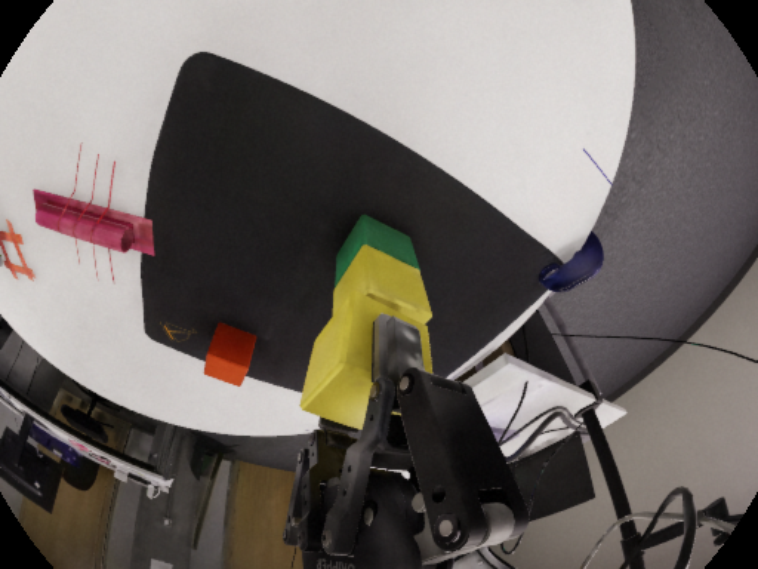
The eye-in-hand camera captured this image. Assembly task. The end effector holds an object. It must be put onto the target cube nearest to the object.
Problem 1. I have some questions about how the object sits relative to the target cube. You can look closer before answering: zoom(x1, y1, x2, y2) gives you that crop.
zoom(230, 220, 450, 440)
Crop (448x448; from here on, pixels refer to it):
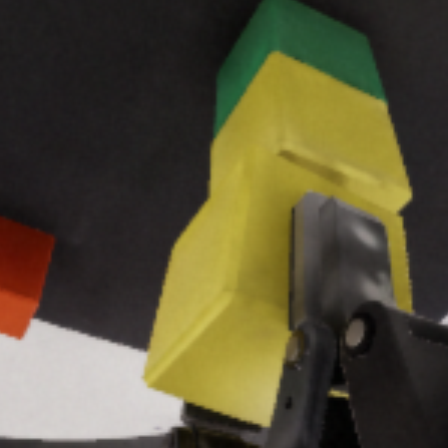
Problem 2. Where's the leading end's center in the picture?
[284, 231]
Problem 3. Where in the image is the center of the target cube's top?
[308, 222]
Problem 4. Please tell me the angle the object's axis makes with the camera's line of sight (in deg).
47 degrees
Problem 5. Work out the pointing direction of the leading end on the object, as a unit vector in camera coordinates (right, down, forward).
[0.03, -0.60, 0.80]
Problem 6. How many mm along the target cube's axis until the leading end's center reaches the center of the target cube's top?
12.3 mm
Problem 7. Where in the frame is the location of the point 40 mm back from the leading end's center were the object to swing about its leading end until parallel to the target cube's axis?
[293, 353]
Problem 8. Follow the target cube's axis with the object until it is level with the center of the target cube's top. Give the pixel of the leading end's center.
[282, 200]
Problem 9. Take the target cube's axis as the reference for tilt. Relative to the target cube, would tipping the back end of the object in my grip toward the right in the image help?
Yes
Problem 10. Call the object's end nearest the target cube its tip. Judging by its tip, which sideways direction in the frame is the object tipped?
Right
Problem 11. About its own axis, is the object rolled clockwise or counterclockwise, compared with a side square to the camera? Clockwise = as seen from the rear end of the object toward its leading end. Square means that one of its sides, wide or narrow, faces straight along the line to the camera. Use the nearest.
clockwise
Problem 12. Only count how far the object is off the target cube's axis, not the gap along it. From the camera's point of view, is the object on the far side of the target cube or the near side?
The near side
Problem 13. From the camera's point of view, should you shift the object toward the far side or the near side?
The far side
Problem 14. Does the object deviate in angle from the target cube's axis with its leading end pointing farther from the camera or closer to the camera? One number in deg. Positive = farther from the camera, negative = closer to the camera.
4
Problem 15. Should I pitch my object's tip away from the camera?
No.
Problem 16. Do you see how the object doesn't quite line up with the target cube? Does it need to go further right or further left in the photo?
It needs to go further right.
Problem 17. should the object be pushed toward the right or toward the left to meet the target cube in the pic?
toward the right
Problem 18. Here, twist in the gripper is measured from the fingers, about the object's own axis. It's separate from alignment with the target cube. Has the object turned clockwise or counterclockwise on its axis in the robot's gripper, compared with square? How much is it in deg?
0 degrees
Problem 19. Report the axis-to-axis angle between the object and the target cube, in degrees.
7 degrees
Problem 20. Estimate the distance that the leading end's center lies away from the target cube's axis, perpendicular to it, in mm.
13.3 mm
